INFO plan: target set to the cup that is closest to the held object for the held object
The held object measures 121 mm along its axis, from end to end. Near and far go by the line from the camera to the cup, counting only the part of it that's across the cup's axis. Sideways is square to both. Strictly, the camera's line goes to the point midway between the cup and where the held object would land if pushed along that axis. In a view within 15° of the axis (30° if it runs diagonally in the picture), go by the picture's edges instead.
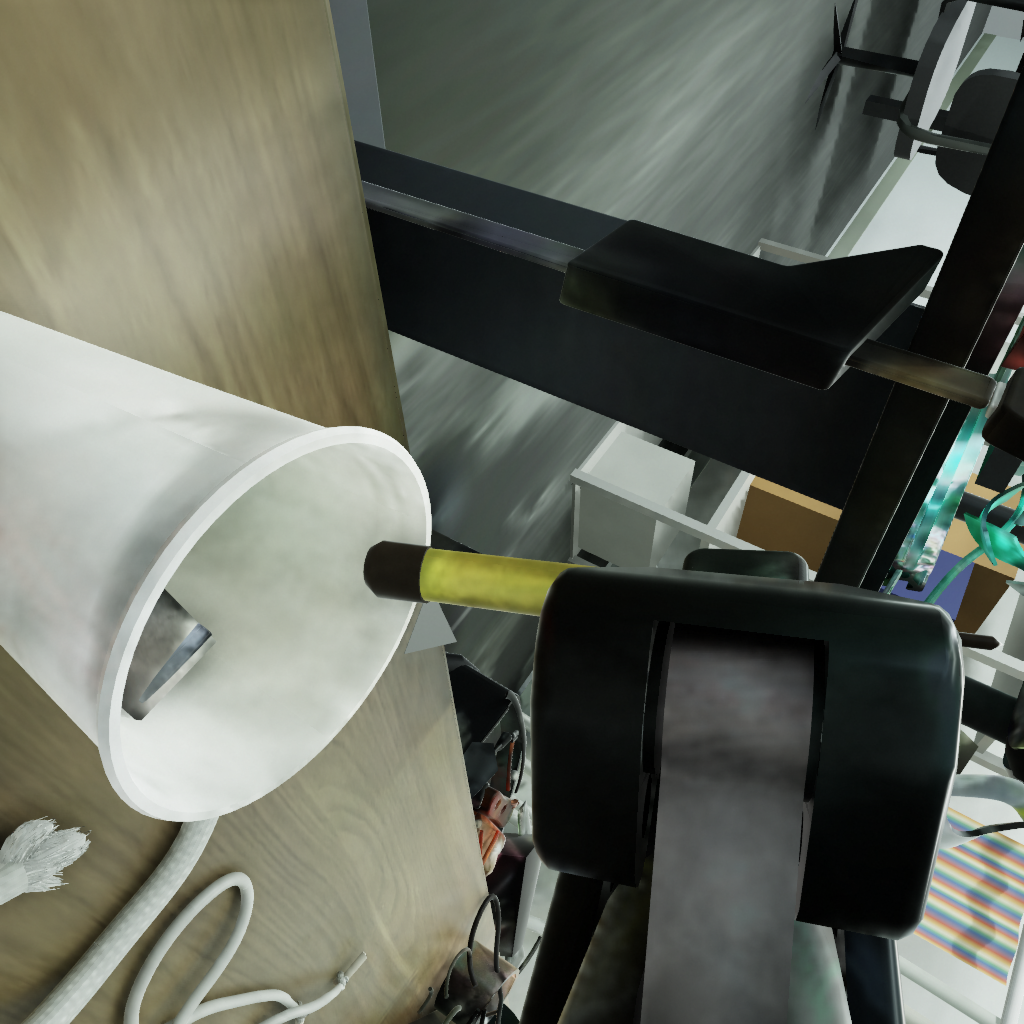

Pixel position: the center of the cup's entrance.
[300, 630]

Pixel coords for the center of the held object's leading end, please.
[371, 569]

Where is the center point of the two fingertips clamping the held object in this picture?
[743, 602]

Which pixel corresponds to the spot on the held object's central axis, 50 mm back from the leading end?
[600, 603]

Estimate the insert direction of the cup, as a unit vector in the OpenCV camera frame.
[-0.84, -0.39, 0.37]

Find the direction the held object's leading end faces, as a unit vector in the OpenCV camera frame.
[-0.96, -0.12, 0.25]

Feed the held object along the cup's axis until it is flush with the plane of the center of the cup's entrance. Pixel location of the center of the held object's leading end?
[364, 565]

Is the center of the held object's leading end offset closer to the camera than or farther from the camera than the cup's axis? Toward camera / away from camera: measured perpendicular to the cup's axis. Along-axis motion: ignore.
farther

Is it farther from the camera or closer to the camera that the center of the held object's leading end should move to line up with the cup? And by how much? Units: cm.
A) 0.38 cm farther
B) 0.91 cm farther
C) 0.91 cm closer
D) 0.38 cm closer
C

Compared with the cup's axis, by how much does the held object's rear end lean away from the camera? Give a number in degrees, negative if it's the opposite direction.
2.7

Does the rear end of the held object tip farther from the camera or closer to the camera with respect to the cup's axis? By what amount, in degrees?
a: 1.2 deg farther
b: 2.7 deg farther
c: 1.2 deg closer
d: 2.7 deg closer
b

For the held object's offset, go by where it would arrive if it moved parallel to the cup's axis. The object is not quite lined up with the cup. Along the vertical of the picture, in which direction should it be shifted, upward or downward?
Downward

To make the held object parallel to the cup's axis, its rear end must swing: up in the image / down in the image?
down

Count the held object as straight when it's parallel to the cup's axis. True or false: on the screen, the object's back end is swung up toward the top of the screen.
True
